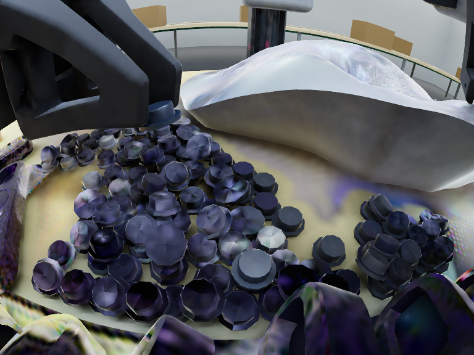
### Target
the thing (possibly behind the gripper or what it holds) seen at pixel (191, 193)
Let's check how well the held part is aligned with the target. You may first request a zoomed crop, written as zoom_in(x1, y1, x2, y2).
zoom_in(40, 60, 230, 250)
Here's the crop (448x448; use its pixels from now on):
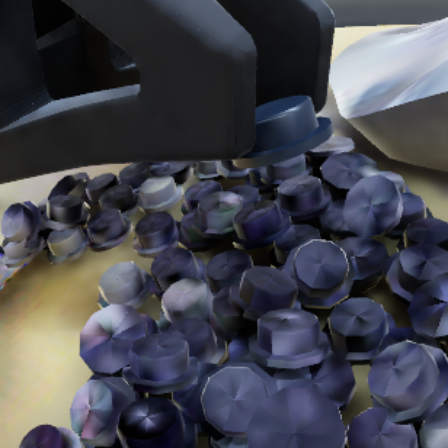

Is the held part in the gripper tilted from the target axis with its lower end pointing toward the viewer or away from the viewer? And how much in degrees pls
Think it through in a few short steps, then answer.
If it were straight, the held part would be seen about 65° from end-on
It's seen about 75° from end-on
Its upper end leans 75 - 65 = 10° away from the viewer, so its lower end points toward the viewer
Answer: toward, 10°

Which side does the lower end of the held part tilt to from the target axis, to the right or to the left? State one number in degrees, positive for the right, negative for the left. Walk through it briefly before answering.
Lower end at [283, 145]
10 mm back along its center line: [260, 69]
If it were straight, that would be at [272, 69]
The difference has a component of 12.4 px to the left
At about 8.51 px/mm, that's 12.4 / 8.51 = 1.5 mm
Its upper end leans asin(1.5 / 10) = 9° that way, so its lower end points to the right
Answer: 9

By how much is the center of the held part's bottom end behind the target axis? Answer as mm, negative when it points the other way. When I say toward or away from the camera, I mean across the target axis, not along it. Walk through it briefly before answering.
Lower end at [283, 145], target at [356, 315]
Gap along the axis ≈ 32.7 mm
Pushed straight on, it lands at [320, 329]
Its miss has a component of 6.8 px toward the viewer
Scale that way ≈ 4.35 px/mm
Offset = 6.8 / 4.35 = 1.6 mm
Answer: -1.6

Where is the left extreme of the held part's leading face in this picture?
[233, 162]

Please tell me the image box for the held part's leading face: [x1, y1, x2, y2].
[233, 125, 333, 168]

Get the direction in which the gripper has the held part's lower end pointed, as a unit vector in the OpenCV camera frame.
[0.16, 0.81, 0.56]
